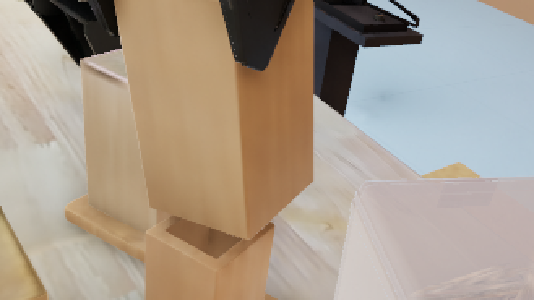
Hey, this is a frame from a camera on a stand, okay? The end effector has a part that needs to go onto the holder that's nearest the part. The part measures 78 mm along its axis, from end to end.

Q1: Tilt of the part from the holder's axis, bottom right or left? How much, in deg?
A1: 9° right
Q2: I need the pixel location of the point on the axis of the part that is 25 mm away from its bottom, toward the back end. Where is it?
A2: (232, 133)
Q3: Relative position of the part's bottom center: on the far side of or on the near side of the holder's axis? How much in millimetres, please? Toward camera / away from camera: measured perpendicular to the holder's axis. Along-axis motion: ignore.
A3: 11.7 mm to the far side
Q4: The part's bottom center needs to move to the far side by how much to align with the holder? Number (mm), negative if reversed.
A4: -11.7
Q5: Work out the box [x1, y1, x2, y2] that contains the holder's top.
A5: [143, 189, 277, 273]
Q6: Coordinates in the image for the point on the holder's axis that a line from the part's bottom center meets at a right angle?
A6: (215, 212)
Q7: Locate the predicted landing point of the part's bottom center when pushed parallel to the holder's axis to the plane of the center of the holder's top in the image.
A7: (235, 207)
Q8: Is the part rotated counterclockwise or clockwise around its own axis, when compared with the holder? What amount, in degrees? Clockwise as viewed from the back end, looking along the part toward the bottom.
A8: 3° counterclockwise
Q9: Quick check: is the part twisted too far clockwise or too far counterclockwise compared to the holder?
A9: counterclockwise
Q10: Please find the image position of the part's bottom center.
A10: (237, 192)
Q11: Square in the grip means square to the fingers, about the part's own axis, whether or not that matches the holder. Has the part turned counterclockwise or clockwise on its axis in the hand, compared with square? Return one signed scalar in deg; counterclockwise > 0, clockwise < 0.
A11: 0
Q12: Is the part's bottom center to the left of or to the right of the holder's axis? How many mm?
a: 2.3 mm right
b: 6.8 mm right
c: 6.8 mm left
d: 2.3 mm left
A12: b
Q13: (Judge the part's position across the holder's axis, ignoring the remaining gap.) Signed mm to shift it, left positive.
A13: 6.8 mm
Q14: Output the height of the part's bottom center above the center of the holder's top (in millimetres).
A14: 7.0
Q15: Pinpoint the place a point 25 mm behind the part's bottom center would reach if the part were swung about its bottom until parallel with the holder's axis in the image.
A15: (243, 136)
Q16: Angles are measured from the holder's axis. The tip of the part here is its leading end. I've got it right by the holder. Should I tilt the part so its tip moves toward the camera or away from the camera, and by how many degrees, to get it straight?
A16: Tip away from the camera, 4°
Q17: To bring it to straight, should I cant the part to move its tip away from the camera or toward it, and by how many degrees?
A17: Tip away from the camera, 4°
